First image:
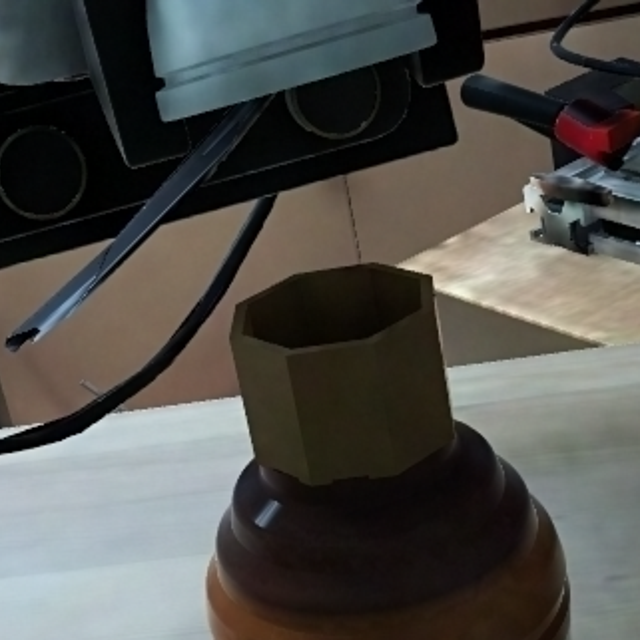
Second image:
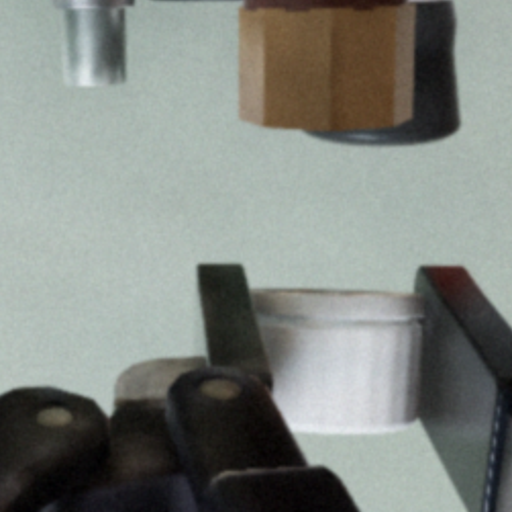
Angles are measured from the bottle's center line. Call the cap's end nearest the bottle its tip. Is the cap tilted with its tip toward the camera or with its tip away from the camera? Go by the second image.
It's tilted 15° with its tip away from the camera.
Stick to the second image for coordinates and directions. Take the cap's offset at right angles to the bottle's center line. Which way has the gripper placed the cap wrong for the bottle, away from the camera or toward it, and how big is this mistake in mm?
Away from the camera, 1.8 mm.
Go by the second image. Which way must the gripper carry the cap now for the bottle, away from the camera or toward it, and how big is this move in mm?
Toward the camera, 1.8 mm.
